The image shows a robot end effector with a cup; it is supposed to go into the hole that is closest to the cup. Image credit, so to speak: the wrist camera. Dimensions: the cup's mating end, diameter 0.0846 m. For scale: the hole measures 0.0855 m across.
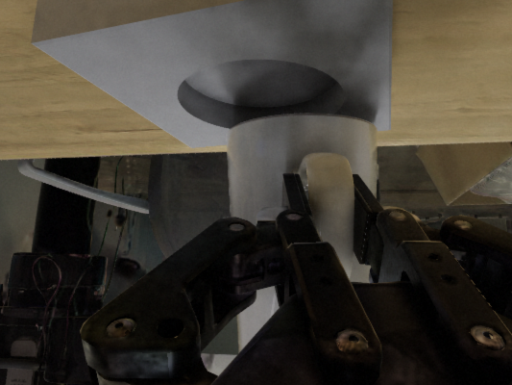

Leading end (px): [300, 134]
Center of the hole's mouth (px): [261, 102]
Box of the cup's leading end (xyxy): [226, 111, 376, 149]
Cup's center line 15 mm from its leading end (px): [300, 160]
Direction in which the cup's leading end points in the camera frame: [-0.01, -0.99, 0.11]
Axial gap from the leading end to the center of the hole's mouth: 8.8 mm
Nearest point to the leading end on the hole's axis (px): [260, 118]
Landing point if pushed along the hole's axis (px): [300, 119]
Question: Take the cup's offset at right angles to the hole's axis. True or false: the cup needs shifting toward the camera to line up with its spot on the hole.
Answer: True
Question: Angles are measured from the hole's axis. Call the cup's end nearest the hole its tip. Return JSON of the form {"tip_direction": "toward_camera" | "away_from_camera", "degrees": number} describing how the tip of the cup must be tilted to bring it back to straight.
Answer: {"tip_direction": "away_from_camera", "degrees": 6}
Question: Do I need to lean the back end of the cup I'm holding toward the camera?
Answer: Yes.
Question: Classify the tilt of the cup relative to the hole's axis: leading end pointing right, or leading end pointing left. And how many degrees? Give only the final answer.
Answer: 1° left
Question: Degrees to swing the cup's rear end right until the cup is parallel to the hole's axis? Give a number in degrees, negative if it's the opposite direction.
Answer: -1
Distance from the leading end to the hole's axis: 31.6 mm
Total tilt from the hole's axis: 6°
